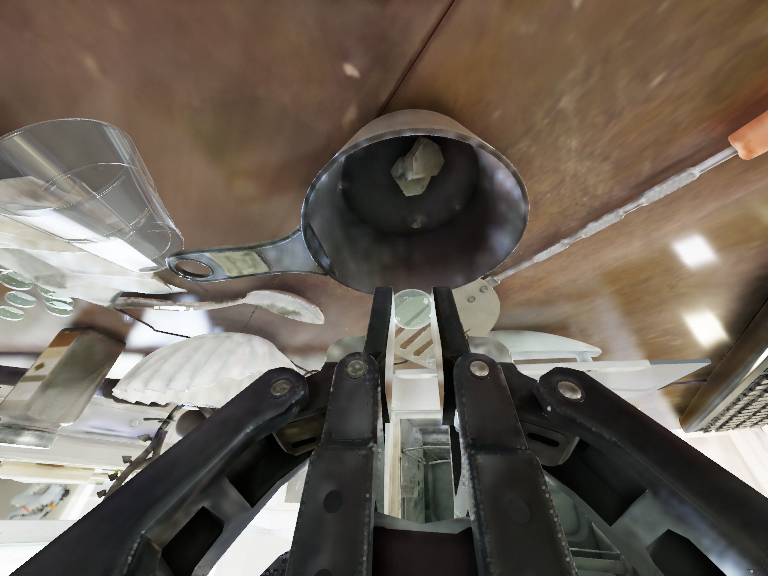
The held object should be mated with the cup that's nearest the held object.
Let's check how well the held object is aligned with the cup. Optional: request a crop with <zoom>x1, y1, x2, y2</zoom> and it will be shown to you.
<zoom>140, 0, 580, 440</zoom>
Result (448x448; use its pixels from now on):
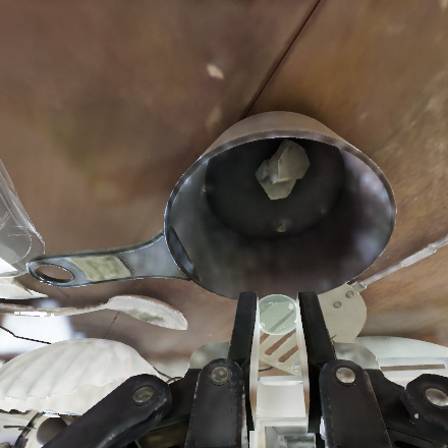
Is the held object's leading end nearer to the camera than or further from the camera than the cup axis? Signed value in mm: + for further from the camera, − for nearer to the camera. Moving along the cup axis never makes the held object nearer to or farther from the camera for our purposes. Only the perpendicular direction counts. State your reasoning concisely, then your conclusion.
Leading end at x=276, y=309, cup at x=276, y=245
Gap along the axis ≈ 20.5 mm
Pushed straight in, it lands at x=276, y=271
Its miss has a component of 26.1 px further from the camera
Scale that way ≈ 1.64 px/mm
Offset = 26.1 / 1.64 = 15.9 mm
Answer: 15.9
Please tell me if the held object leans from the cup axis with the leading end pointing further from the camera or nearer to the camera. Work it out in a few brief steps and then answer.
Leading end at x=276, y=309
10 mm back along its center line: x=277, y=327
If it were straight, that would be at x=276, y=331
The difference has a component of 3.3 px nearer to the camera
At about 1.31 px/mm, that's 3.3 / 1.31 = 2.5 mm
Its rear end leans asin(2.5 / 10) = 14° that way, so its leading end points further from the camera
Answer: further
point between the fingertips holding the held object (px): x=276, y=310
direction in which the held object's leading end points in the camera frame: [0.06, -0.62, 0.78]
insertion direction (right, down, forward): [0.05, -0.80, 0.60]
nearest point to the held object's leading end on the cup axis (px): x=276, y=284
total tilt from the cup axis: 15°
